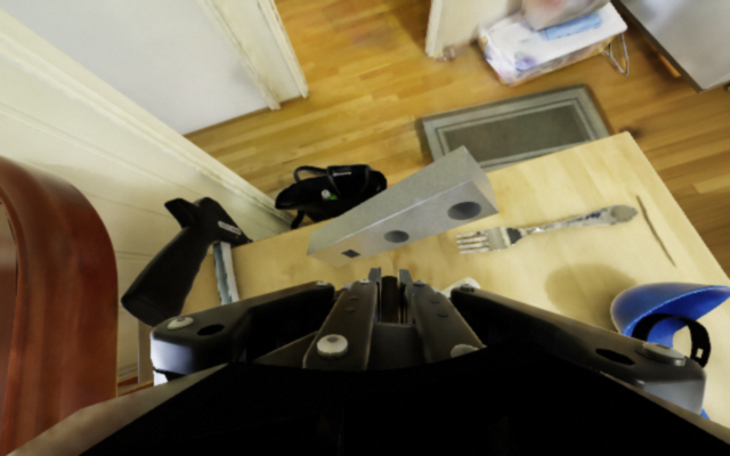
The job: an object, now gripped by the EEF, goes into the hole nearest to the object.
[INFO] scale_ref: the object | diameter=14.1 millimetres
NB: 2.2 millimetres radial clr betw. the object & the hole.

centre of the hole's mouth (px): (396, 236)
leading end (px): (389, 280)
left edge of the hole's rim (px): (383, 236)
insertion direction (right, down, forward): [0.08, -0.86, 0.51]
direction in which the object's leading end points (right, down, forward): [0.08, -0.73, 0.68]
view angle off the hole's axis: 61°
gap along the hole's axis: 31.6 mm
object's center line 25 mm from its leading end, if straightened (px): (388, 320)
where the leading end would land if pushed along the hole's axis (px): (390, 238)
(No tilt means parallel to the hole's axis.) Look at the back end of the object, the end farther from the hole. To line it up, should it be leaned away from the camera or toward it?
Away
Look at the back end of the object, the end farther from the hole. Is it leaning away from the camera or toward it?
Toward it
